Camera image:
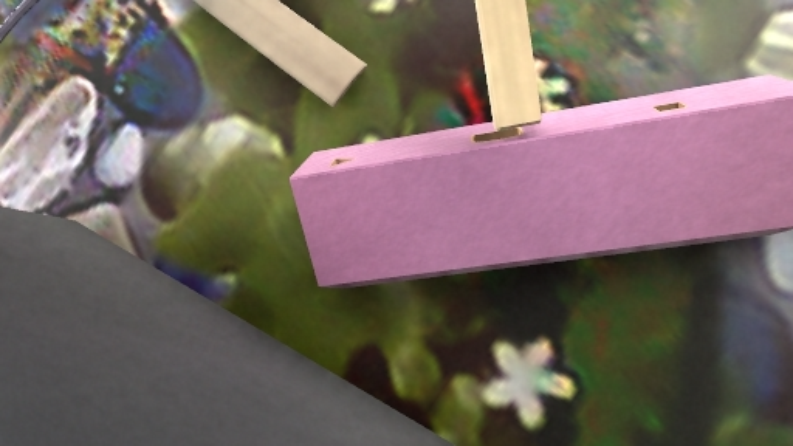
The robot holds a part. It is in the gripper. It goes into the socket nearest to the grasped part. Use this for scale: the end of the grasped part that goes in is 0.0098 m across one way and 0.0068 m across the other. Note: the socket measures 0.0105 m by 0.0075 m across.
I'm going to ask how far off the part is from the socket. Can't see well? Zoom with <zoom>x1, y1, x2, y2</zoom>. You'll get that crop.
<zoom>380, 0, 600, 220</zoom>
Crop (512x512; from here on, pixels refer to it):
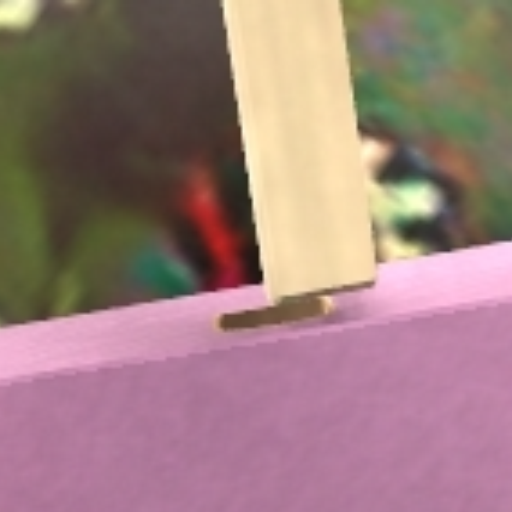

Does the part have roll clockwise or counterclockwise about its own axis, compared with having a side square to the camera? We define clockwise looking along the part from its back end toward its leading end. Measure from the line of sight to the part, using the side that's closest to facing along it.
Counterclockwise

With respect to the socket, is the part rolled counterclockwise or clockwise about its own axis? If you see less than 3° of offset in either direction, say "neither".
Counterclockwise

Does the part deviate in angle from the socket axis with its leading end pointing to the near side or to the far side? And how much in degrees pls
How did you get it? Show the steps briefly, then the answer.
If it were straight, the part would be seen about 77° from end-on
It's seen about 89° from end-on
Its back end leans 89 - 77 = 12° to the far side, so its leading end points to the near side
Answer: 12° to the near side

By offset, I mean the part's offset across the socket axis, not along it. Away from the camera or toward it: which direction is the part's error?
Toward the camera.

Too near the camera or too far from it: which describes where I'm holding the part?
Too near the camera.
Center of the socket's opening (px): (272, 315)
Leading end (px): (323, 296)
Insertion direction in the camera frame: [0.19, 0.92, 0.35]
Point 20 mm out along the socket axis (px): (243, 101)
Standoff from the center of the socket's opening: 2.1 mm
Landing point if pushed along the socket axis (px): (326, 318)
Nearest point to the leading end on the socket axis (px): (270, 293)
